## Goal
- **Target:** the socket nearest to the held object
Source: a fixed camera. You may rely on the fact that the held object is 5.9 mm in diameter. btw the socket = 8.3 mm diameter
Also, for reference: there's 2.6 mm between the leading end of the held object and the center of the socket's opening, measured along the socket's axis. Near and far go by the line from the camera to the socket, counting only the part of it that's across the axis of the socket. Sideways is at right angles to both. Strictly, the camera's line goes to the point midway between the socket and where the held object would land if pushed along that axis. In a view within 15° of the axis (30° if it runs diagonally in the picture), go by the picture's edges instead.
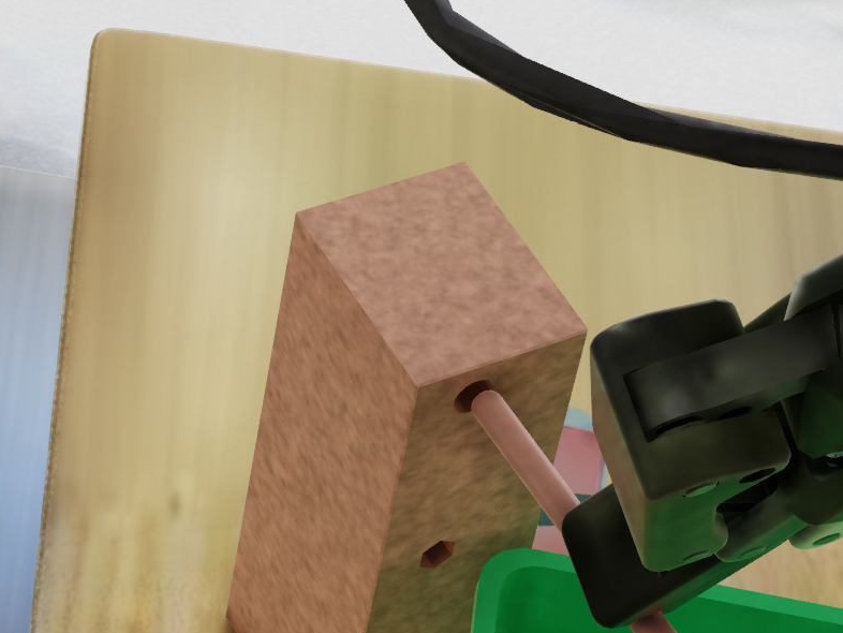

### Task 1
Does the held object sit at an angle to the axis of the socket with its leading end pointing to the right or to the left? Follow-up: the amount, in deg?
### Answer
1° left

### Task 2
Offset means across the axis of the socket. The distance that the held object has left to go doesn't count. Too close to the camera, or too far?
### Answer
Too close.

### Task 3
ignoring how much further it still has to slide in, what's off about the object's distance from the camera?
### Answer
it's too close

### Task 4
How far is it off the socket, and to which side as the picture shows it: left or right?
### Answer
1.0 mm to the right

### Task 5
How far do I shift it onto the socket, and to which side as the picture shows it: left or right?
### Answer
1.0 mm to the left

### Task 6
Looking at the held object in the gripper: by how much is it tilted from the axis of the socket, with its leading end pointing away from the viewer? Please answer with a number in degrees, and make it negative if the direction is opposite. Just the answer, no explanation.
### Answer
-1
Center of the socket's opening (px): (473, 396)
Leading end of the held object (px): (481, 397)
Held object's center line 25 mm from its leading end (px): (554, 495)
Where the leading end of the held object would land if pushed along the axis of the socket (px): (474, 387)
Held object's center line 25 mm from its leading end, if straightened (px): (551, 496)
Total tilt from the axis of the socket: 1°
